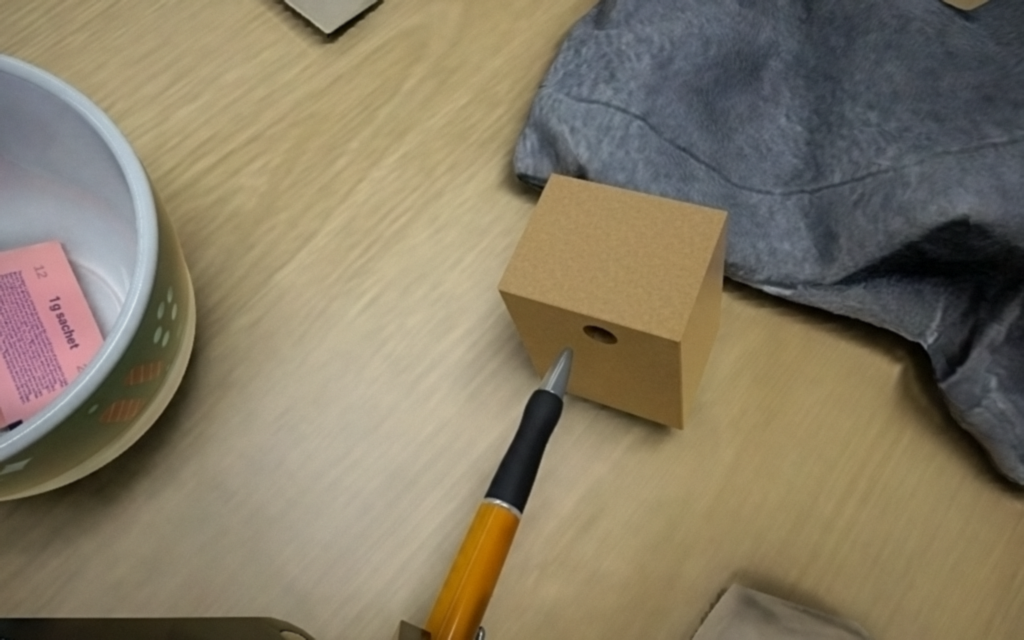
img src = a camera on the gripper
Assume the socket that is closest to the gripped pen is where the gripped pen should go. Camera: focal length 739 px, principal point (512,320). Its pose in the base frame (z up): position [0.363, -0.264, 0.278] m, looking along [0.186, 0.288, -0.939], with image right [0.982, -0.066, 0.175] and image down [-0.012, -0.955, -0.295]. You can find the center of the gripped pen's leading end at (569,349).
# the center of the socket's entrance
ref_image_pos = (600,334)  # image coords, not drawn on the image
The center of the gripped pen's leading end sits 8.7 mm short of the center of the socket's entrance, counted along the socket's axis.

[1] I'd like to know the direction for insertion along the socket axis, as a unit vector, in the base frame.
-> [0.46, 0.89, 0.00]
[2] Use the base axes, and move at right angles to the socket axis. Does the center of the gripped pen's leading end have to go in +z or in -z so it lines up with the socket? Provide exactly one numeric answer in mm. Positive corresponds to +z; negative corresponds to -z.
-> -0.9
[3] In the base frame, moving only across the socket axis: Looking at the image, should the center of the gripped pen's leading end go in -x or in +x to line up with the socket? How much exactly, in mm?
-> +x, 6.2 mm
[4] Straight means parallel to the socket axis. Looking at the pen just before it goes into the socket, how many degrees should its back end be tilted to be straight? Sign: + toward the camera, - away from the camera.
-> -11°
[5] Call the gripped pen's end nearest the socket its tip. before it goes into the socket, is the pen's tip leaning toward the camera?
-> no
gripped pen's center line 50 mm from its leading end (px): (505,501)
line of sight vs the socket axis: 68°
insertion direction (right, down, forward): [0.40, -0.85, 0.34]
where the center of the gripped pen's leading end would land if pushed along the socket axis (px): (580,324)
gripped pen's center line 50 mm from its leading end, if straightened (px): (501,508)
